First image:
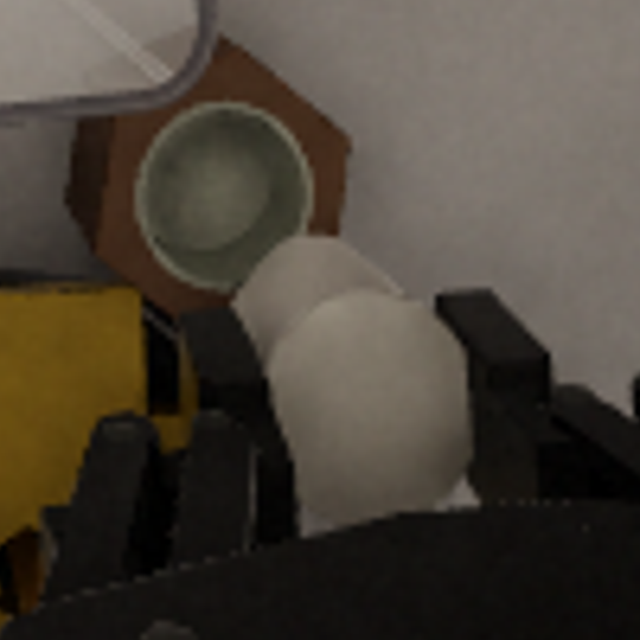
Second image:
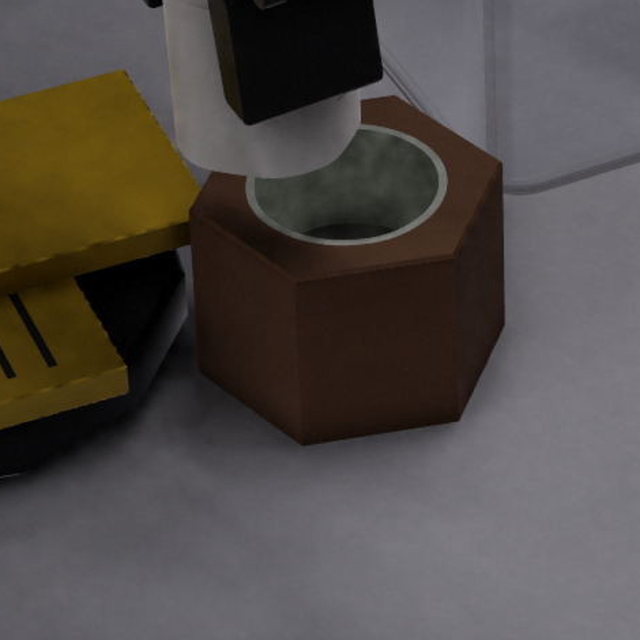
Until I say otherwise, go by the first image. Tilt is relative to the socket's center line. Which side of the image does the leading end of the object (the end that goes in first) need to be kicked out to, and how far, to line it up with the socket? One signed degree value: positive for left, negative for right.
5°
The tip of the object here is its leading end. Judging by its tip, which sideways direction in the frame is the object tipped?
Right
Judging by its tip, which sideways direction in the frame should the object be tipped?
Left
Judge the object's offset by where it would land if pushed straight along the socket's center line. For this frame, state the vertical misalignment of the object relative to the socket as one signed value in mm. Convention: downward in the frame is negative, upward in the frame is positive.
-12.6 mm
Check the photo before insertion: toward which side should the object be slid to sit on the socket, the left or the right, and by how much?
The left, 7.5 mm
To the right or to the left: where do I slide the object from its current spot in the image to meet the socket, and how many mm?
To the left, 7.5 mm
